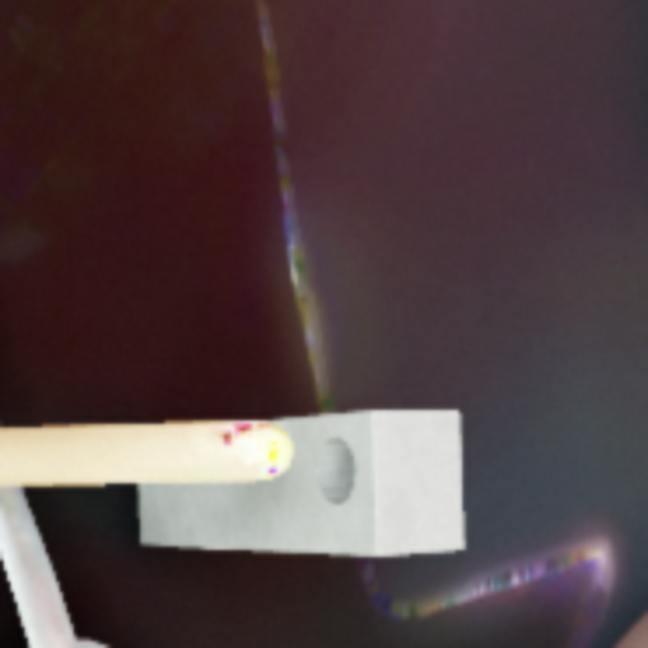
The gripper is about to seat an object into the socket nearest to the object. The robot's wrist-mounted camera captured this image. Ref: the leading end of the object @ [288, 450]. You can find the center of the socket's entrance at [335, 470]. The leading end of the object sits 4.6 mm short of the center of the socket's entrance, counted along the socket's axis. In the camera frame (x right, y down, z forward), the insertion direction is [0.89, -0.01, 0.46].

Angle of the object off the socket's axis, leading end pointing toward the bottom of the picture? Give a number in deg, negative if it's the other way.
0
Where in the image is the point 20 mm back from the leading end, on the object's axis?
[175, 453]
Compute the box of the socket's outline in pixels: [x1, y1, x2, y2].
[316, 437, 355, 504]
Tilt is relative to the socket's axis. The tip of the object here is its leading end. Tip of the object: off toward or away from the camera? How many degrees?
Toward, 3°
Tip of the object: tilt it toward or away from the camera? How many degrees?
Away, 3°
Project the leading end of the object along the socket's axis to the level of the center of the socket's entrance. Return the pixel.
[312, 449]
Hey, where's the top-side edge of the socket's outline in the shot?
[335, 436]
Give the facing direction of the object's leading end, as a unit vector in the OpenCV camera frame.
[0.91, -0.01, 0.41]
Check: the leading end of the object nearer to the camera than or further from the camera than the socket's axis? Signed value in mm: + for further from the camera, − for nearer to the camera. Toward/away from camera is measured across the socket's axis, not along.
6
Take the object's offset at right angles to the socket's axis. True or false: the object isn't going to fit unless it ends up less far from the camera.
True
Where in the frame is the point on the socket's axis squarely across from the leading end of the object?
[311, 471]
